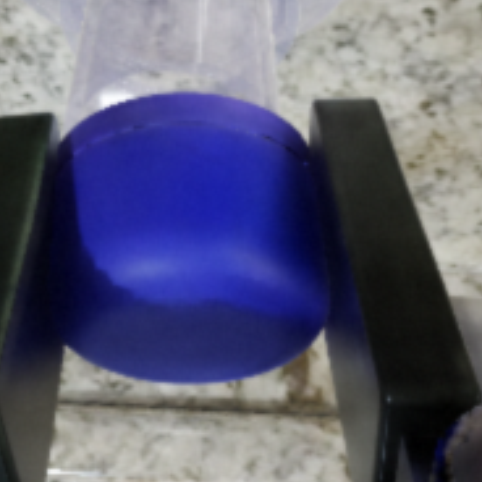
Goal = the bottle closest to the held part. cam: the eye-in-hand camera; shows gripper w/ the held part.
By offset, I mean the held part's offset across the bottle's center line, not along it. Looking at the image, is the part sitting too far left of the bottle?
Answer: No
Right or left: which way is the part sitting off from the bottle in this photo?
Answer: right
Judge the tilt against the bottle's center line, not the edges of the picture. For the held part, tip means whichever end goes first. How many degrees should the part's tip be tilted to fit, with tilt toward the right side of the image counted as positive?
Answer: 4°
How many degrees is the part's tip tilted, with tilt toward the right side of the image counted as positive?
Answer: -4°
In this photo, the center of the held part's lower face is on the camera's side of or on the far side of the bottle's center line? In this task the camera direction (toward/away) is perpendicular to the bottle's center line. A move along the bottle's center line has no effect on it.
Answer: Far side
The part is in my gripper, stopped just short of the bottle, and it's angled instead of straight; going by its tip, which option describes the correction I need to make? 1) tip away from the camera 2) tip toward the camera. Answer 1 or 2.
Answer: 1
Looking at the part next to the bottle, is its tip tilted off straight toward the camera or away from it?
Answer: Its tip is tilted off toward the camera.
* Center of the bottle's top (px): (170, 137)
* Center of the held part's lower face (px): (180, 173)
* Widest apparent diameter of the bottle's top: 219 px
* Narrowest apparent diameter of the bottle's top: 143 px
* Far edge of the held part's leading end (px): (176, 238)
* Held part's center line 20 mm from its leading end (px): (186, 339)
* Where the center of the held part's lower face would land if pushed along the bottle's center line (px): (181, 163)
